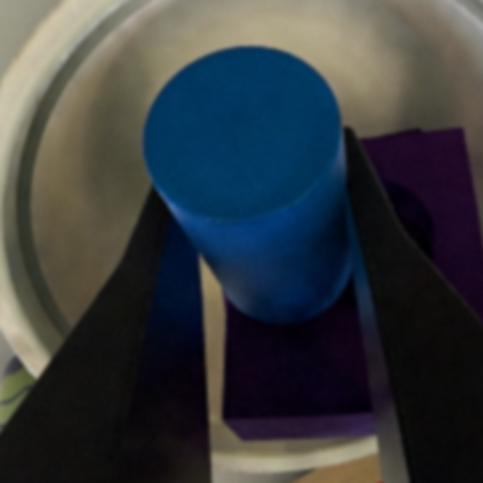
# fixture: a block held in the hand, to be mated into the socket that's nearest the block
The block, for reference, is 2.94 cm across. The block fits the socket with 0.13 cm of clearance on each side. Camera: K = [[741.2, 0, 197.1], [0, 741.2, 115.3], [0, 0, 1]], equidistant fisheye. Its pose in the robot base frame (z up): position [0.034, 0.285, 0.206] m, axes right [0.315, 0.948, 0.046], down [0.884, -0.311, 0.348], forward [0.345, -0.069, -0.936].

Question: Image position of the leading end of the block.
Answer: (284, 258)
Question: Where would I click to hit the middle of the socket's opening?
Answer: (363, 239)
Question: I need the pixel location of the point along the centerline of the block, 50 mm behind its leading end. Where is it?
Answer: (249, 155)
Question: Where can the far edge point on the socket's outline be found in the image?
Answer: (347, 179)
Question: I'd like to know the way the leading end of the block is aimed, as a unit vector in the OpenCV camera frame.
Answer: [0.21, 0.49, 0.84]
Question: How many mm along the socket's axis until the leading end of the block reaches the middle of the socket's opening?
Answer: 3.4 mm
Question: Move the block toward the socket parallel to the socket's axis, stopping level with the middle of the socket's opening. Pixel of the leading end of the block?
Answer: (286, 265)
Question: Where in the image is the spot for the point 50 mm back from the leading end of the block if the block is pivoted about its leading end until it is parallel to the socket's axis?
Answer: (236, 123)
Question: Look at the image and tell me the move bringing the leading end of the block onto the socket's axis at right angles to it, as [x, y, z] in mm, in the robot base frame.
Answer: [-0.1, 17.7, -0.1]
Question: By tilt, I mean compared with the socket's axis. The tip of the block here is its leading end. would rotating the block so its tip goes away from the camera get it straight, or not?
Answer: no
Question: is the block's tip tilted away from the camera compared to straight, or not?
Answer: yes
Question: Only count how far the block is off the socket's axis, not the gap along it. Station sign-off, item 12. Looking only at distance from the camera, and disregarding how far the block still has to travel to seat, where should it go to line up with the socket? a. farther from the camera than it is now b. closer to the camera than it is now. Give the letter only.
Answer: a
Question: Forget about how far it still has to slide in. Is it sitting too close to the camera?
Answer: Yes
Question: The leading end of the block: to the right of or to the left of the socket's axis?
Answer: Left
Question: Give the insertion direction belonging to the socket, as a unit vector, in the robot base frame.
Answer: [0.87, 0.00, -0.50]
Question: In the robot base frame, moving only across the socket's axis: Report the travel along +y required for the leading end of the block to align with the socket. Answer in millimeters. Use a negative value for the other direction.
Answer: 17.7
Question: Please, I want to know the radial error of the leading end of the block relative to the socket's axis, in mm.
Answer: 17.7 mm
